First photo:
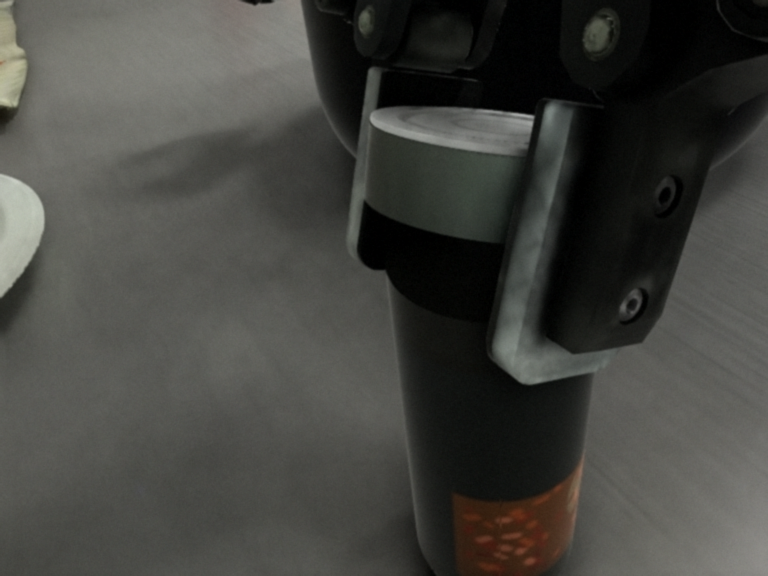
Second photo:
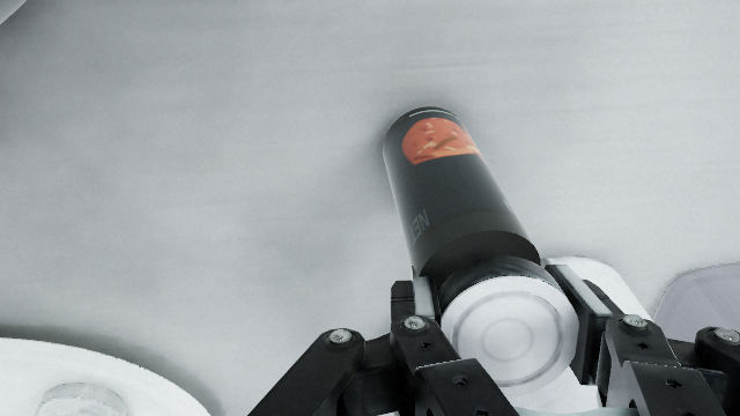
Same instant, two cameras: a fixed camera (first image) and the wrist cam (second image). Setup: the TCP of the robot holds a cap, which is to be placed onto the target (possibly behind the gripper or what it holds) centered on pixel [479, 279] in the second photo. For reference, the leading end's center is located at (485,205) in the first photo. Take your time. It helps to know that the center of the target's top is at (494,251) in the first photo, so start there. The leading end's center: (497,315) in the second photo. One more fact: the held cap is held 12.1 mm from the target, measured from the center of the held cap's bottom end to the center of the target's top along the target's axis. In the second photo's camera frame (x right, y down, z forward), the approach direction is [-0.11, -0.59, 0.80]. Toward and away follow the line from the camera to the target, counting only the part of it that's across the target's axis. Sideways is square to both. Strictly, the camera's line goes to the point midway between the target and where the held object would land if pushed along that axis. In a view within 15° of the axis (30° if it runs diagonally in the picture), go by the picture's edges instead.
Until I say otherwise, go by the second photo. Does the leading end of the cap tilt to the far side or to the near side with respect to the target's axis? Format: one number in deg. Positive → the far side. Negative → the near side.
18

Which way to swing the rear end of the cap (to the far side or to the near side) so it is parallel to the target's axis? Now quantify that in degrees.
18° to the far side

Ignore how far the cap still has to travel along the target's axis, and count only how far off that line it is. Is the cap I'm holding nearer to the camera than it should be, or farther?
It's farther than it should be.

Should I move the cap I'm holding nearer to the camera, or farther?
I should move it nearer.

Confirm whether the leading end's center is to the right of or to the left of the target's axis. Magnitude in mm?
0.9 mm right

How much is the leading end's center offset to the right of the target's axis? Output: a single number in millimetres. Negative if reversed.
0.9
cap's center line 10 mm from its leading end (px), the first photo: (494,144)
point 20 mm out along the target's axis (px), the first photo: (494,149)
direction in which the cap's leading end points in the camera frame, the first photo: [-0.09, 0.92, 0.38]
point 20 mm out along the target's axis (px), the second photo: (499,328)
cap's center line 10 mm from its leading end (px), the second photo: (504,334)
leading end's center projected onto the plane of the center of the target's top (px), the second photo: (485,286)
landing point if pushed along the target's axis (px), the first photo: (485,265)

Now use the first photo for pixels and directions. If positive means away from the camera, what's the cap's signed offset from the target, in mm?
-4.2 mm

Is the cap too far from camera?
No
